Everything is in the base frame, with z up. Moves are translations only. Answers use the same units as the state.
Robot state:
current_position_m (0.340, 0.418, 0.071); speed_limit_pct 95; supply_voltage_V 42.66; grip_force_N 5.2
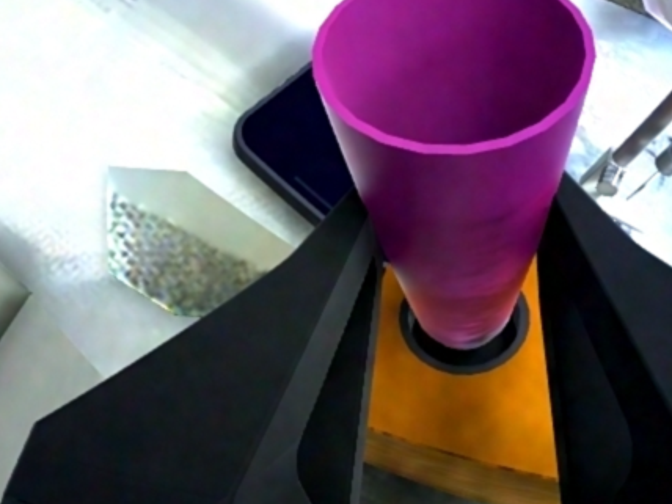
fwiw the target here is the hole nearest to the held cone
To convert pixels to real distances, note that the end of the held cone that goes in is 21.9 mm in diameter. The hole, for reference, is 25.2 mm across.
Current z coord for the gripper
0.071
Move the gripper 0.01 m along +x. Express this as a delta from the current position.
(0.010, 0.000, 0.000)
